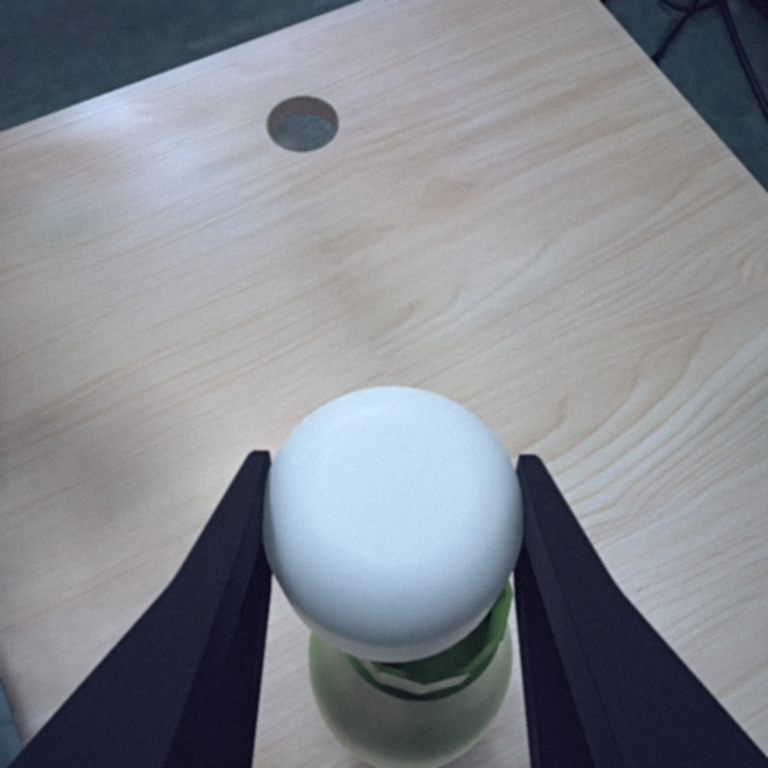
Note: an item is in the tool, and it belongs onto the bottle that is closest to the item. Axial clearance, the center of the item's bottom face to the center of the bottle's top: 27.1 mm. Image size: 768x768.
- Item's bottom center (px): (391, 540)
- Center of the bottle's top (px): (424, 591)
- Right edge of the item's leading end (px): (507, 540)
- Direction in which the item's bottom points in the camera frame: [-0.01, 0.42, 0.91]
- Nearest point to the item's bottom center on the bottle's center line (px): (433, 563)
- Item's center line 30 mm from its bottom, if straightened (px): (395, 491)
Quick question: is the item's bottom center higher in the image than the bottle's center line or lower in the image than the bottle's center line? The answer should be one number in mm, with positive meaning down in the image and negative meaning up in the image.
-4
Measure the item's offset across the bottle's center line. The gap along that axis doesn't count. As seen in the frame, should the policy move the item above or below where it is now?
Below
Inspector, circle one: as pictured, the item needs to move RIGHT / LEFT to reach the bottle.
Right
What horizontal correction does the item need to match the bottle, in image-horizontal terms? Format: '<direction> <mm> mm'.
right 8 mm
